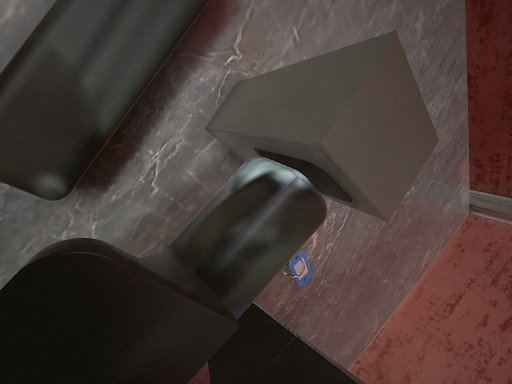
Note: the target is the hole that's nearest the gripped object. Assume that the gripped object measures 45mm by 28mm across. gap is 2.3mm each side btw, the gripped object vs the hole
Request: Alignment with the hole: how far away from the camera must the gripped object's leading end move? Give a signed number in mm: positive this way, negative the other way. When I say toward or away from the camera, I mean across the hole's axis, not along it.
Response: +9
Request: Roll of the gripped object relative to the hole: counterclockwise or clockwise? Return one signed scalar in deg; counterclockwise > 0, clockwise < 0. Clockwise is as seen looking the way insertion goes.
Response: +4.4
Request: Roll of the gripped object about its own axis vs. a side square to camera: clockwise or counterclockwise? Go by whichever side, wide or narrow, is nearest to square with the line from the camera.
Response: Clockwise
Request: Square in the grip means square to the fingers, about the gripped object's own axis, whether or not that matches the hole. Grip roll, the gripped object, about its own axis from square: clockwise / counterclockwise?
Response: Clockwise
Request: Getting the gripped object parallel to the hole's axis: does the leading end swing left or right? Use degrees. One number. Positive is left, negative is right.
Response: +8.7
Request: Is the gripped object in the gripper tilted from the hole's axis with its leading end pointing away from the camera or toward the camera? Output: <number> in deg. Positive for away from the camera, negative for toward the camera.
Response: -0.2
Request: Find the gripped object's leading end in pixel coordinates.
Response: [292, 176]
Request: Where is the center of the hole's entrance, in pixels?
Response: [299, 174]
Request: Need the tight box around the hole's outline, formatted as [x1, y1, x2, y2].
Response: [257, 149, 351, 201]
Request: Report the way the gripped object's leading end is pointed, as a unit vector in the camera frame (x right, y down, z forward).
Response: [0.67, -0.74, 0.03]
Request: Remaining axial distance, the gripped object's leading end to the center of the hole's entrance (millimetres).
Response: 5 mm
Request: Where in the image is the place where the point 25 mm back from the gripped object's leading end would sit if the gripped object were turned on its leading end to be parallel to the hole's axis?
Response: [260, 224]
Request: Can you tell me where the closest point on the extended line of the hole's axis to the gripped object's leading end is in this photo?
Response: [294, 182]
